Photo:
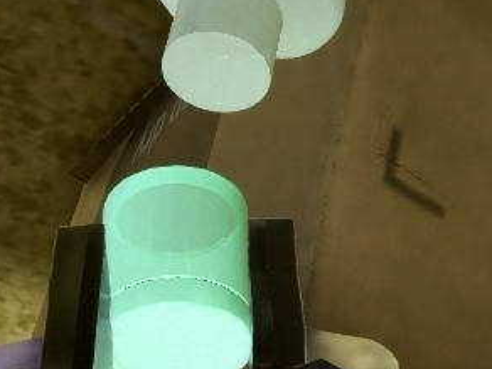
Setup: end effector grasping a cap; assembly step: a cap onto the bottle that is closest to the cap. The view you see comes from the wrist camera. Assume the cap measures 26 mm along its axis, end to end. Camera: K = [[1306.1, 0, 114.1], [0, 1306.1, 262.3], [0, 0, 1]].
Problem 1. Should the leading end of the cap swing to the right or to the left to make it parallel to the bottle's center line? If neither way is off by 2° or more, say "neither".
Right
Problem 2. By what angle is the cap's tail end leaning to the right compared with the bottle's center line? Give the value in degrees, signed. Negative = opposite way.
11.5
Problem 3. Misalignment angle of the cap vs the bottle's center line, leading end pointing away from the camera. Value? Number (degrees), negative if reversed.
1.8
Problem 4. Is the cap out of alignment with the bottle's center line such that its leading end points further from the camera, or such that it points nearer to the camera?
Further
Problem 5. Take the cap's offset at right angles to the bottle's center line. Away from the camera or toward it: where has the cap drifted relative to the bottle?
Away from it
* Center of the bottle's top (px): [215, 72]
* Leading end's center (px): [175, 212]
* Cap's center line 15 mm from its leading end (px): [176, 289]
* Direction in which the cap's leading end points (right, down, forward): [0.02, -0.80, 0.60]
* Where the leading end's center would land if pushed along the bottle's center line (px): [199, 117]
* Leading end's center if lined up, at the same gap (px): [191, 169]
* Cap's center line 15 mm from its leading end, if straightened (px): [155, 288]
